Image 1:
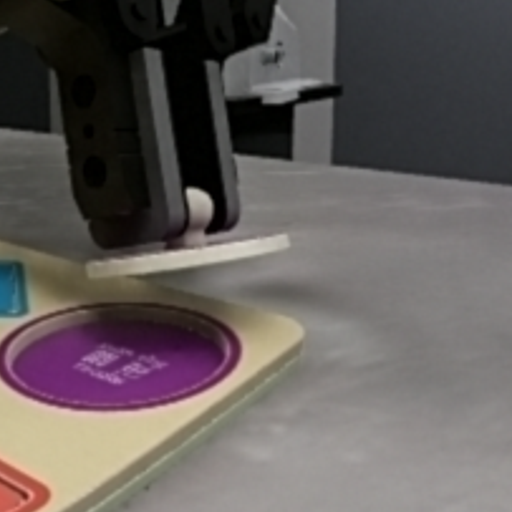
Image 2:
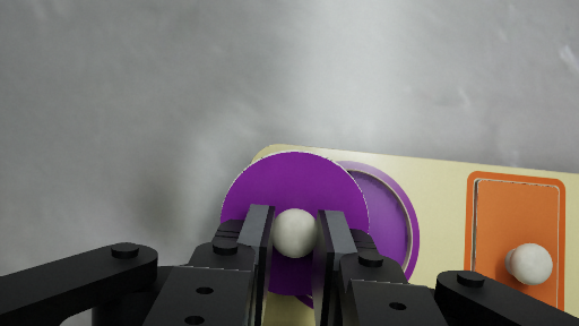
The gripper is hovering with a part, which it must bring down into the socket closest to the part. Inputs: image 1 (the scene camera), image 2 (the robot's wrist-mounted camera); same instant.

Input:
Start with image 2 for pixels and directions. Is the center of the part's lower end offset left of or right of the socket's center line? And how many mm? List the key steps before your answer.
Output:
Leading end at (294, 222), socket at (347, 237)
Gap along the axis ≈ 13.0 mm
Pushed straight in, it lands at (286, 222)
Its miss has a component of 60.3 px left
Scale that way ≈ 3.1 px/mm
Offset = 60.3 / 3.1 = 19.5 mm
=> 19.5 mm left
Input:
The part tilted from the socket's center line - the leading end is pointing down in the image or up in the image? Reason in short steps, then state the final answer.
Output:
Leading end at (294, 222)
10 mm back along its center line: (294, 232)
If it were straight, that would be at (301, 222)
The difference has a component of 9.9 px down in the image
At about 3.72 px/mm, that's 9.9 / 3.72 = 2.7 mm
Its back end leans asin(2.7 / 10) = 16° that way, so its leading end points up in the image
=> Up
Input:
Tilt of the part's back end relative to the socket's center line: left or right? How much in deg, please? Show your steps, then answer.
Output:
Leading end at (294, 222)
10 mm back along its center line: (294, 232)
If it were straight, that would be at (301, 222)
The difference has a component of 6.1 px left
At about 3.62 px/mm, that's 6.1 / 3.62 = 1.7 mm
Its back end leans asin(1.7 / 10) = 10° that way, so its leading end points right
=> 10° left
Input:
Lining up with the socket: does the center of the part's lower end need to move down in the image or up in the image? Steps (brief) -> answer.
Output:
Leading end at (294, 222), socket at (347, 237)
Gap along the axis ≈ 13.0 mm
Pushed straight in, it lands at (286, 222)
Its miss has a component of 15.5 px up in the image
Scale that way ≈ 3.2 px/mm
Offset = 15.5 / 3.2 = 4.8 mm
=> Down
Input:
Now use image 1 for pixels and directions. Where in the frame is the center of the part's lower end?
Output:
(189, 262)
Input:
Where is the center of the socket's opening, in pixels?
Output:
(117, 348)
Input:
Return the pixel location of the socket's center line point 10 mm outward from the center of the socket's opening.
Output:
(113, 301)
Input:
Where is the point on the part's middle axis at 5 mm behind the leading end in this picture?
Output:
(185, 239)
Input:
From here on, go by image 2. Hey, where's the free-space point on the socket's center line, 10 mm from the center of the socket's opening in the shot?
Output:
(356, 238)
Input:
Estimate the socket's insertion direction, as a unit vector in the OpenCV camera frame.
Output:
[-0.18, 0.11, 0.98]
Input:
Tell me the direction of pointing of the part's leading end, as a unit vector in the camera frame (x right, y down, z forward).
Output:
[0.00, -0.16, 0.99]
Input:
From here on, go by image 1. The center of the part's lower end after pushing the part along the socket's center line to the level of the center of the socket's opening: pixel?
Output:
(190, 320)
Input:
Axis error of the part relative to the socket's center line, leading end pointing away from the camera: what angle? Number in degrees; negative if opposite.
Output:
-17
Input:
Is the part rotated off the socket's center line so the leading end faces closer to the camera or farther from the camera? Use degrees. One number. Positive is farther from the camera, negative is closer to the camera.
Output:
-17
